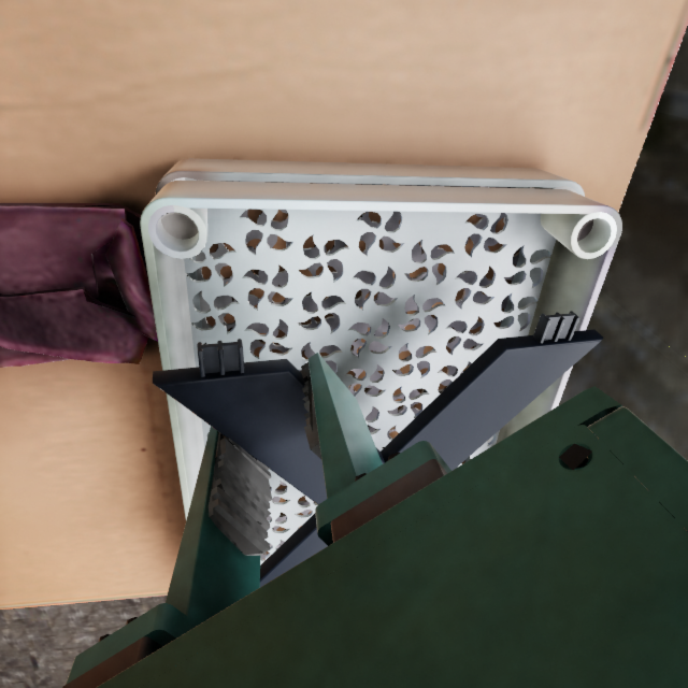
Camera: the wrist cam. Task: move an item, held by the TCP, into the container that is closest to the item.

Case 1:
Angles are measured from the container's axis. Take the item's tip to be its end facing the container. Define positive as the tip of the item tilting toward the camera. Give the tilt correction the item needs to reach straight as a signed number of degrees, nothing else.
-5
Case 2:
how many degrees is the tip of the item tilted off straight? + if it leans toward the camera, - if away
+5°
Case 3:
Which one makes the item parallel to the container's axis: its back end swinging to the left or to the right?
Left
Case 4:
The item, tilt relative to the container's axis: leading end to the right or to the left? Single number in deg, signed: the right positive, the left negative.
-5
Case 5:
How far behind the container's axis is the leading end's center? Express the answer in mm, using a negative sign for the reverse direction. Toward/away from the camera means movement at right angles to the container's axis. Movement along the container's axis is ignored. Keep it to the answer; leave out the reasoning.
-26.9
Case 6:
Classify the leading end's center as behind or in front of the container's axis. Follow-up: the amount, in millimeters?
In front, 26.9 mm
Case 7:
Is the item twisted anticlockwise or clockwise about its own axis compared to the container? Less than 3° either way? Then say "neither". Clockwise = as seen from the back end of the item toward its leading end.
neither
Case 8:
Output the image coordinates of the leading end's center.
(372,491)
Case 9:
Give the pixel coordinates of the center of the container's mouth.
(366,491)
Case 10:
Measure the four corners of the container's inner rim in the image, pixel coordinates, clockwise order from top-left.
(147,205), (622,214), (471,628), (212,659)
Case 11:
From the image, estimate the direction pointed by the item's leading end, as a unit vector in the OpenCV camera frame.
[-0.25, -0.59, 0.77]
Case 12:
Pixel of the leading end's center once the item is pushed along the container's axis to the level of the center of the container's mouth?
(362,452)
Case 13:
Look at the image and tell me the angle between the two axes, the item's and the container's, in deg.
7°
